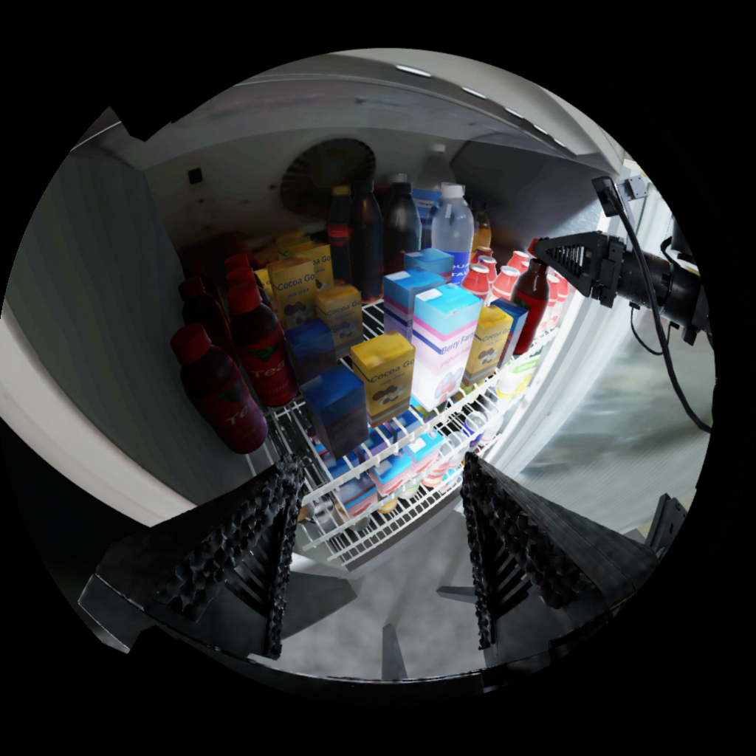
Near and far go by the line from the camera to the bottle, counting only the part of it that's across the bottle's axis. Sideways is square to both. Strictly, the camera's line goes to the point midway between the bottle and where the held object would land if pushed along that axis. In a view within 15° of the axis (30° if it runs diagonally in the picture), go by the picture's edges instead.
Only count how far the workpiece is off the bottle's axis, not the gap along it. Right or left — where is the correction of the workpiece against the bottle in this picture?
Right

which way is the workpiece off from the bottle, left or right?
left

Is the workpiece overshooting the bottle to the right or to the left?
left

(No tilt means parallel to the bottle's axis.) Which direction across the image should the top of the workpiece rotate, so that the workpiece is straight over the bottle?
Left
